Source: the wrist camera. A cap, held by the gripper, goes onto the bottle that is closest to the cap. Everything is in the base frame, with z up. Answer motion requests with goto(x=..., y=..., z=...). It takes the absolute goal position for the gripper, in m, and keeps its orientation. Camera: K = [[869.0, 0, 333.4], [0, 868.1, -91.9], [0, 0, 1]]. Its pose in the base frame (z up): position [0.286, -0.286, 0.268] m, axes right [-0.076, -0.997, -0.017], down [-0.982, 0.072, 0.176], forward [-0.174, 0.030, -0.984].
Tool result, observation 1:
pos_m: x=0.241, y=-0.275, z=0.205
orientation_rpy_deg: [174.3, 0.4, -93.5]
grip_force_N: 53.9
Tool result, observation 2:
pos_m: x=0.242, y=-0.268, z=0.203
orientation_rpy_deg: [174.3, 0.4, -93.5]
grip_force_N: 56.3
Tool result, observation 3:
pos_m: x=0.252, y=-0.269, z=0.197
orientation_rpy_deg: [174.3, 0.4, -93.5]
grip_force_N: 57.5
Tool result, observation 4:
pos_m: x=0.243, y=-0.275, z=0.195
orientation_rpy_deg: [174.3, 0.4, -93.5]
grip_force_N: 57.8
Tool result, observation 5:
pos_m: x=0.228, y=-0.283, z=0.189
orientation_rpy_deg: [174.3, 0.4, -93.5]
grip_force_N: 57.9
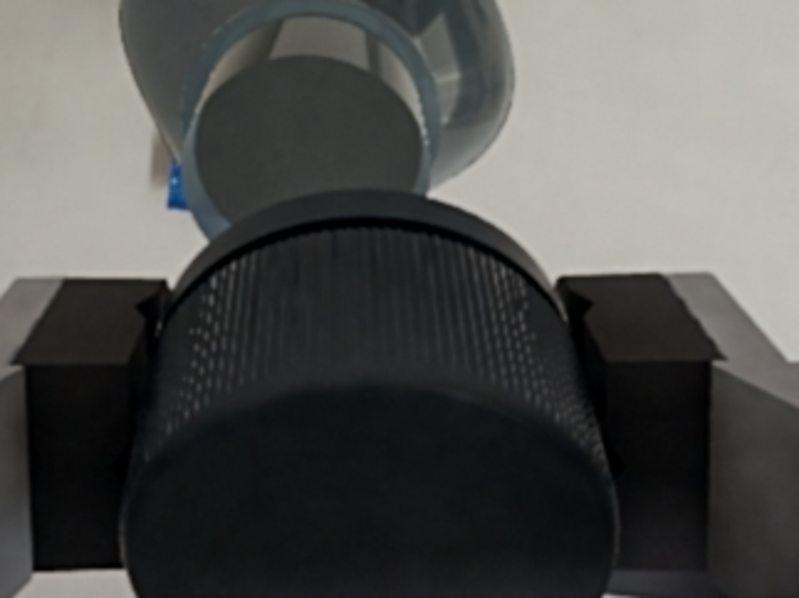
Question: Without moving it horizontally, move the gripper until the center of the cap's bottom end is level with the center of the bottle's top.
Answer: goto(x=0.228, y=-0.283, z=0.158)

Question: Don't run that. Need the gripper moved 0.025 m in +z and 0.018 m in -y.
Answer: goto(x=0.228, y=-0.301, z=0.214)

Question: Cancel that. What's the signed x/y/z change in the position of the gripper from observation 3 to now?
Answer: x=-0.024, y=-0.014, z=-0.008
